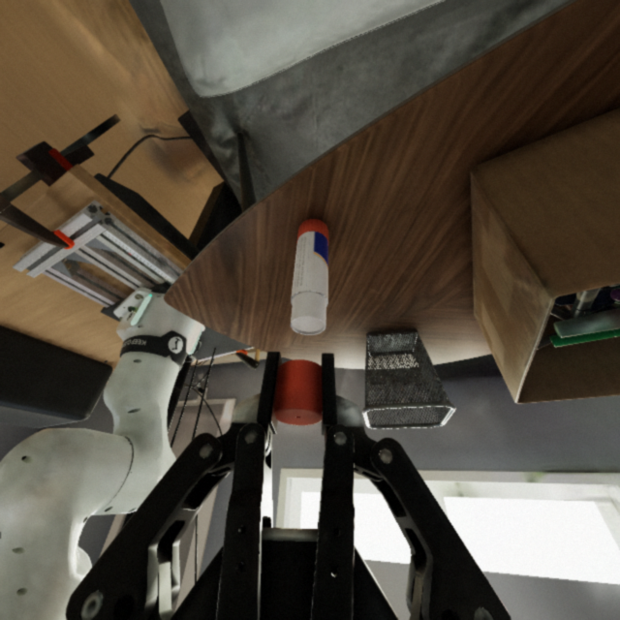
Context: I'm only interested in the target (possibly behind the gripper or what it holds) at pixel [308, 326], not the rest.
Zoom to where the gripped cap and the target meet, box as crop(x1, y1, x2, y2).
crop(240, 260, 420, 440)
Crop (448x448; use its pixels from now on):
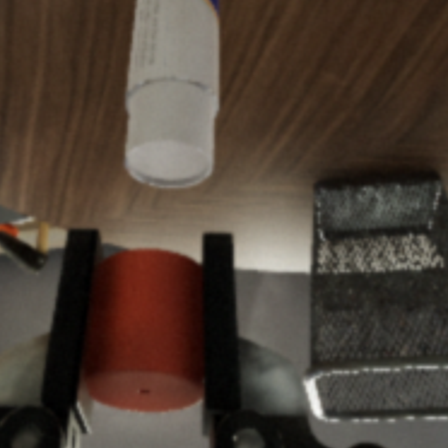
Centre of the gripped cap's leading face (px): [152, 278]
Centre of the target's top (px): [168, 165]
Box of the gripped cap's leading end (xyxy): [95, 247, 209, 304]
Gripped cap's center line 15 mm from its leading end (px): [147, 340]
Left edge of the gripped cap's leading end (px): [95, 274]
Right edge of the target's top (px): [213, 168]
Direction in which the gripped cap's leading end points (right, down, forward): [0.04, -0.73, 0.68]
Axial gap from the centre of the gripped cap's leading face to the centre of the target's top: 30 mm
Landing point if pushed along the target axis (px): [159, 168]

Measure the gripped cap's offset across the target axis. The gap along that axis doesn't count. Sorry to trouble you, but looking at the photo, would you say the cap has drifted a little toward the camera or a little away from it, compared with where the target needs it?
away

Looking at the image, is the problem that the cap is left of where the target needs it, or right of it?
It's left of it.

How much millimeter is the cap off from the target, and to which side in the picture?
2 mm to the left

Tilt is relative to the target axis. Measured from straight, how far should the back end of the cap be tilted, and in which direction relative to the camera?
7.2°, away from the camera

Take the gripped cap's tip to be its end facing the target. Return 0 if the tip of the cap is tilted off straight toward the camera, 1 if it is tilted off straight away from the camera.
1
